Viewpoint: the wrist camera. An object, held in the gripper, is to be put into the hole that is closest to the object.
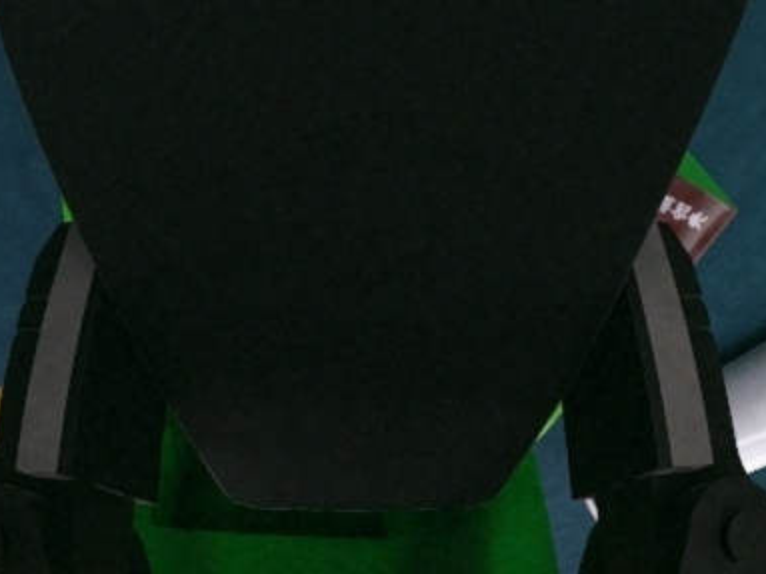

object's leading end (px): (362, 459)
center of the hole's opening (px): (278, 481)
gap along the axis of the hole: 8 mm
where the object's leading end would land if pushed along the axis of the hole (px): (357, 477)
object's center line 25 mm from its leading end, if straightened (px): (382, 388)
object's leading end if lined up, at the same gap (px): (278, 463)
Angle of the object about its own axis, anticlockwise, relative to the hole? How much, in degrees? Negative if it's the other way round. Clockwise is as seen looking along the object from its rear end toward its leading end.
-1
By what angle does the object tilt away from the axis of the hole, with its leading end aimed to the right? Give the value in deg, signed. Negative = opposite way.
8
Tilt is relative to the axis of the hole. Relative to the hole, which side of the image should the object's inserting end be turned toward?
Left
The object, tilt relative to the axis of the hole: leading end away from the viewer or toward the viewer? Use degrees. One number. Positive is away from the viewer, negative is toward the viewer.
5
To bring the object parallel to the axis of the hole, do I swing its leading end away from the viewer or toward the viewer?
toward
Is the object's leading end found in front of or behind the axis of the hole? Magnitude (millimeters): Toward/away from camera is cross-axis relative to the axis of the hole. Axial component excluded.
behind, 4 mm
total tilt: 9°
